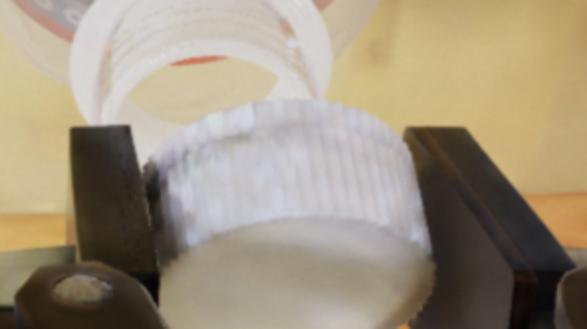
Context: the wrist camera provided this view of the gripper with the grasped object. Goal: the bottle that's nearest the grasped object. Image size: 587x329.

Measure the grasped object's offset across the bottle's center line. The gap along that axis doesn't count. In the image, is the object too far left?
No

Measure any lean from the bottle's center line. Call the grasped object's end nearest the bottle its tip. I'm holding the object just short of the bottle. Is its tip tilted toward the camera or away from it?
Toward the camera.

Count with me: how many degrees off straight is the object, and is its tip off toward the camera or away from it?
16 degrees, toward the camera.

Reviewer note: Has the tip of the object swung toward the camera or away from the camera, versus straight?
The tip has swung 16° toward the camera.

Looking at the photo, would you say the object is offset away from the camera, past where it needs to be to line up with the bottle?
Yes

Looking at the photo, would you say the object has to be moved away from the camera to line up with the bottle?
No

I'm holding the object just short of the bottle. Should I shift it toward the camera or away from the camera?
I should shift it toward the camera.
